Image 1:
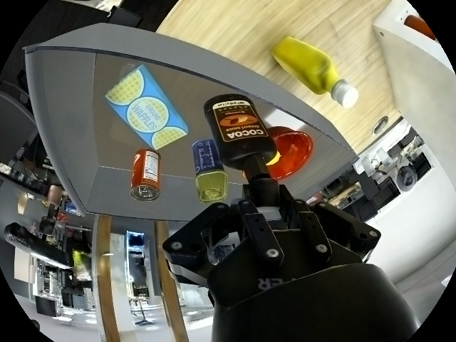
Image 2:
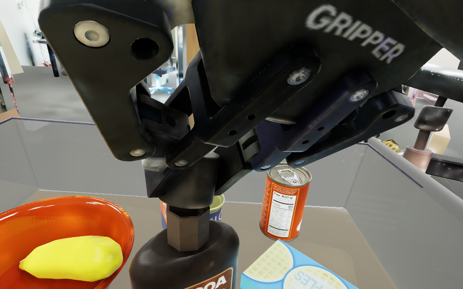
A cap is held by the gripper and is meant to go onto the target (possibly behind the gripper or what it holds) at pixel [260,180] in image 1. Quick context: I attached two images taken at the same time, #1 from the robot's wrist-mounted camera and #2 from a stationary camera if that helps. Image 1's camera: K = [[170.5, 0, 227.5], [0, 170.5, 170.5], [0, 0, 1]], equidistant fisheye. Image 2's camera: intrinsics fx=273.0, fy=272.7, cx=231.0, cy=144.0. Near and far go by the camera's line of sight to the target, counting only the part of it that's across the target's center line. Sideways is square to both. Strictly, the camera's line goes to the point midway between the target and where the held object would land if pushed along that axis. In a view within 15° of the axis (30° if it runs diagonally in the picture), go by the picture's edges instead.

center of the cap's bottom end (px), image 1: (263, 183)
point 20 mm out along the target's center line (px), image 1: (267, 197)
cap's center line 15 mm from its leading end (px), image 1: (264, 198)
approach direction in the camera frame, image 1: [-0.22, -0.78, 0.58]
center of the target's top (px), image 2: (188, 204)
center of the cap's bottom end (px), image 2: (185, 198)
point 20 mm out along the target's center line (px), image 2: (187, 173)
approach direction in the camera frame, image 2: [-0.06, 0.90, 0.42]
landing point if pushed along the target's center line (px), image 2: (185, 205)
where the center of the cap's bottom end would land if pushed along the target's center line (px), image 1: (262, 179)
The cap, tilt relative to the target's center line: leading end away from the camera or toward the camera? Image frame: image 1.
toward
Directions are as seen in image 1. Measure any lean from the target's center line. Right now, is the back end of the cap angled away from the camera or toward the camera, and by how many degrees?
Away from the camera, 7 degrees
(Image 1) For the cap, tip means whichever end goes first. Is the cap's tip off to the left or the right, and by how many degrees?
The right, 18°
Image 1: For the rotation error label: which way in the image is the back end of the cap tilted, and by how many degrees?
Left, 18°
